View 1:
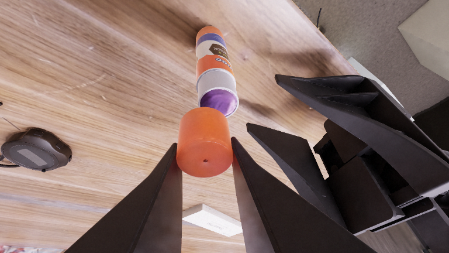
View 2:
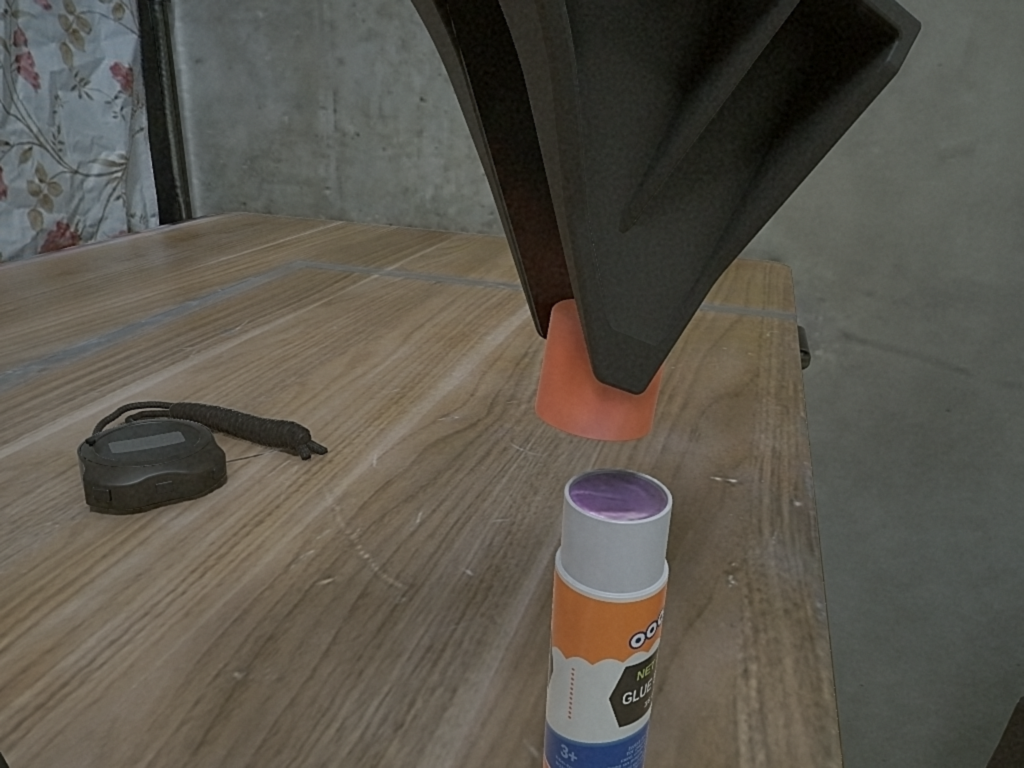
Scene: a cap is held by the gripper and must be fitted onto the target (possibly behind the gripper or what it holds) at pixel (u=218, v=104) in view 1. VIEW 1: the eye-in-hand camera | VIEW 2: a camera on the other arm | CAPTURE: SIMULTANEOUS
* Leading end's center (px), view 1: (204,127)
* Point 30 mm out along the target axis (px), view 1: (223,142)
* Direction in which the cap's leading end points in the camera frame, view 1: [-0.10, -0.62, 0.78]
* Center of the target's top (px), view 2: (618,493)
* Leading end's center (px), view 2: (592,416)
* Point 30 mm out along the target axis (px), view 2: (629,370)
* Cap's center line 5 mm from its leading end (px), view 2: (596,396)
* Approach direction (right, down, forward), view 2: [-0.03, 0.93, 0.38]
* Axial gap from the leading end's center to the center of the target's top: 15.5 mm
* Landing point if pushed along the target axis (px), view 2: (588,475)
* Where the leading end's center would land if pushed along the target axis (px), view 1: (203,109)
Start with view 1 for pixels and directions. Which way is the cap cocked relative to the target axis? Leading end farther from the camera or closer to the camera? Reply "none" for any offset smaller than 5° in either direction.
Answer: Farther
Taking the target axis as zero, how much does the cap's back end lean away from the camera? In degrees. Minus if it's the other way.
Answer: -6
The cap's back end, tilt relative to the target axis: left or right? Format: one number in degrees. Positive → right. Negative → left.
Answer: 0
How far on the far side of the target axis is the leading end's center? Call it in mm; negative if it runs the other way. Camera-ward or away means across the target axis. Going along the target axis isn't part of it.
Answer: 2.8
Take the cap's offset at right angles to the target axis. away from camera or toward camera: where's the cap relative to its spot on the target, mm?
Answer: away from camera, 2.8 mm
